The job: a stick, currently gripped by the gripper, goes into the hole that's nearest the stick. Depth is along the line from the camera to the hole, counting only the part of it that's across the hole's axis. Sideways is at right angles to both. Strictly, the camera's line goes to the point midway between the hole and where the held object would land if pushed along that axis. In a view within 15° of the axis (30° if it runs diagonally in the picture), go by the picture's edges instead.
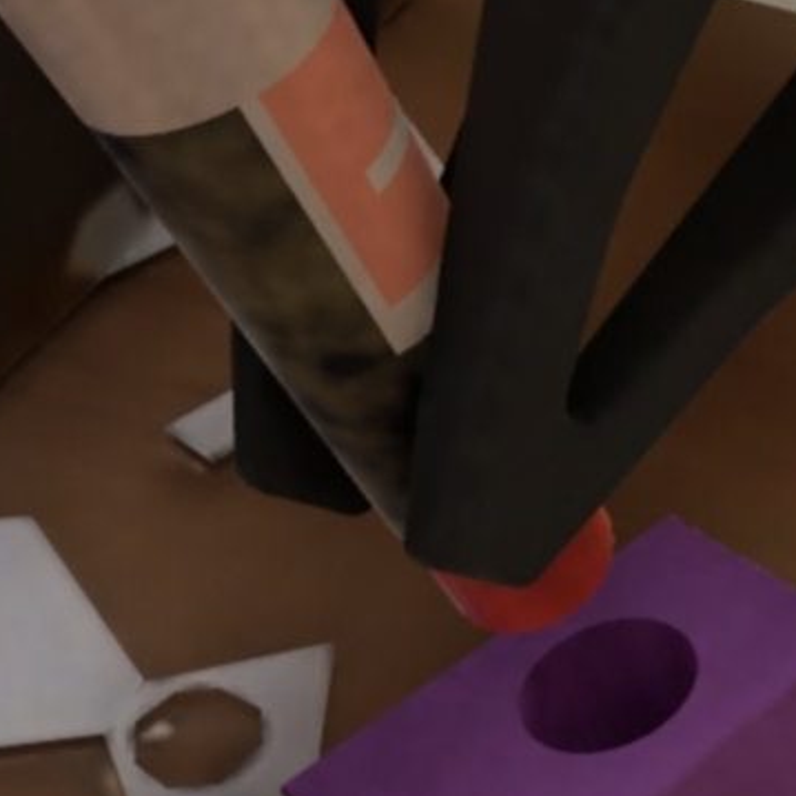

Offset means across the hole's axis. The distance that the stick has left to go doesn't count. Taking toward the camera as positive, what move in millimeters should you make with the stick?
5 mm
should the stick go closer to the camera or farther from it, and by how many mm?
closer to the camera, 5 mm
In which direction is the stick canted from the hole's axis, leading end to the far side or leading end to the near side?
Far side
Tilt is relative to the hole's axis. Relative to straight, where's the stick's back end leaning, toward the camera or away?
It's leaning toward the camera.
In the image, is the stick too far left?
Yes
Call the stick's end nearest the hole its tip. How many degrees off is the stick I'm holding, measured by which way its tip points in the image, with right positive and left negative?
6.6°
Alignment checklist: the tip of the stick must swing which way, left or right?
left
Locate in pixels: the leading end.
[534, 563]
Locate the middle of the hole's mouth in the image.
[608, 682]
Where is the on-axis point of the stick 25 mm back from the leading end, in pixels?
[432, 402]
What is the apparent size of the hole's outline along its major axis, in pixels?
187
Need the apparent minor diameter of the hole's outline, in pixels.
123
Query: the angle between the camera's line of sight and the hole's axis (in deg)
48.6
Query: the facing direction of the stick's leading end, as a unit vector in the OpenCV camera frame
[0.23, 0.61, 0.76]
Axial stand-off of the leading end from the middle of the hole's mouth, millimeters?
14 mm
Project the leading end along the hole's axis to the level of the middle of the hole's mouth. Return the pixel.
[575, 664]
